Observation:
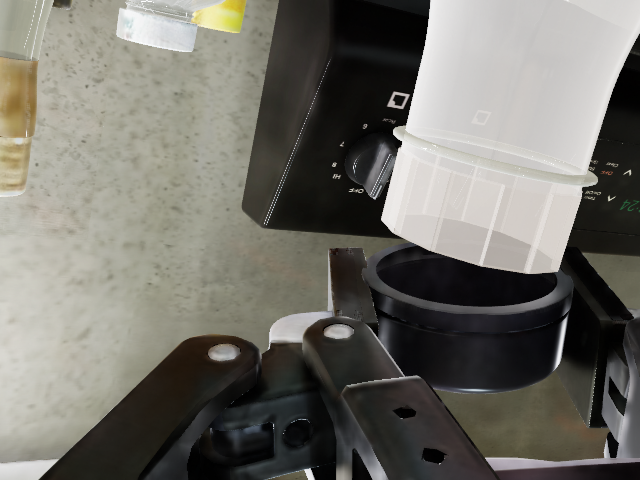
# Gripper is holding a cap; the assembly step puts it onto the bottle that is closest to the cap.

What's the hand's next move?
Tilt the cap's back end 11° left and 6° towards the camera, pivoting on its leading end. Shift the cap 0.7 mm left. Then push it straight on.
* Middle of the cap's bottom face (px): (465, 271)
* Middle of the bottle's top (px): (470, 240)
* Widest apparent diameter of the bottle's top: 184 px
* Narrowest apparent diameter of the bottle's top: 40 px
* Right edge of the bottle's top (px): (561, 265)
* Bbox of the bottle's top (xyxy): [382, 212, 560, 273]
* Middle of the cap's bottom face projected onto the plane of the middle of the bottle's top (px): (473, 240)
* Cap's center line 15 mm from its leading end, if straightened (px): (445, 339)
